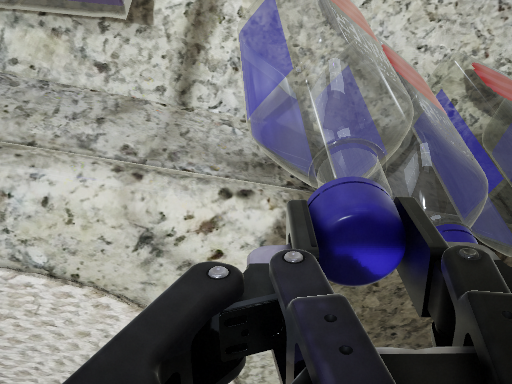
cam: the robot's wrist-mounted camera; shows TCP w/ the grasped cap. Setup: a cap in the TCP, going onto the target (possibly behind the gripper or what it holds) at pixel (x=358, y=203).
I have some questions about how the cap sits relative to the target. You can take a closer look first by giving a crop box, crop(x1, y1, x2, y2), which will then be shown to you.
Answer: crop(230, 80, 450, 300)
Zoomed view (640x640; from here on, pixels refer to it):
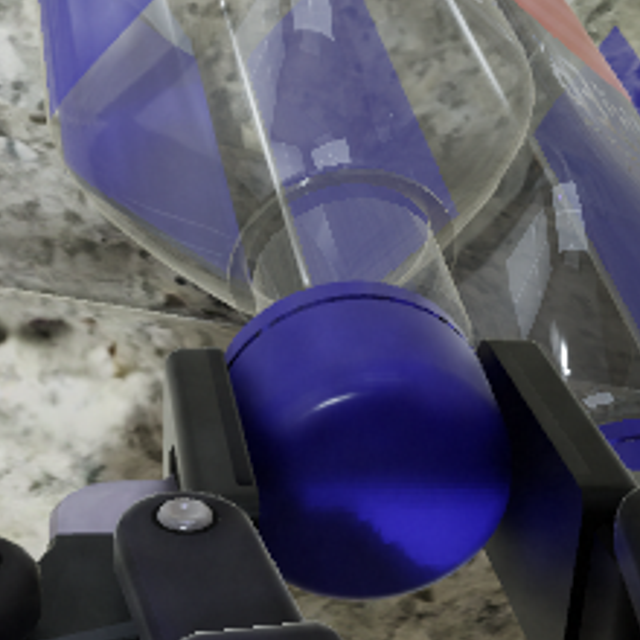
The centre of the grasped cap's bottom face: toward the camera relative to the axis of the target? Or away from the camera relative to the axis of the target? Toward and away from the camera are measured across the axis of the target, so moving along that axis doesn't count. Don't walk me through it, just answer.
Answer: Toward
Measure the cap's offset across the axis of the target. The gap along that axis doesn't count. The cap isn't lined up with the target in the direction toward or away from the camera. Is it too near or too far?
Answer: Too near
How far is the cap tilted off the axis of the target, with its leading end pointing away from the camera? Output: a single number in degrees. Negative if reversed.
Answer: 12
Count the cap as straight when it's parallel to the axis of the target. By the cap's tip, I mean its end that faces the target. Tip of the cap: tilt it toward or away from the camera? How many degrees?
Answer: Toward, 12°
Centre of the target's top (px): (373,359)
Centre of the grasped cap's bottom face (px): (343,398)
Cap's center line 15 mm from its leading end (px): (366,473)
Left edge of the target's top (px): (275,388)
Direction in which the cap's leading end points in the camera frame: [-0.01, -0.50, 0.87]
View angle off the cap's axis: 34°
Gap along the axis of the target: 17 mm
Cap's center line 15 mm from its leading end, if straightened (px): (371,494)
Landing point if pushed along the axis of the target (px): (315,303)
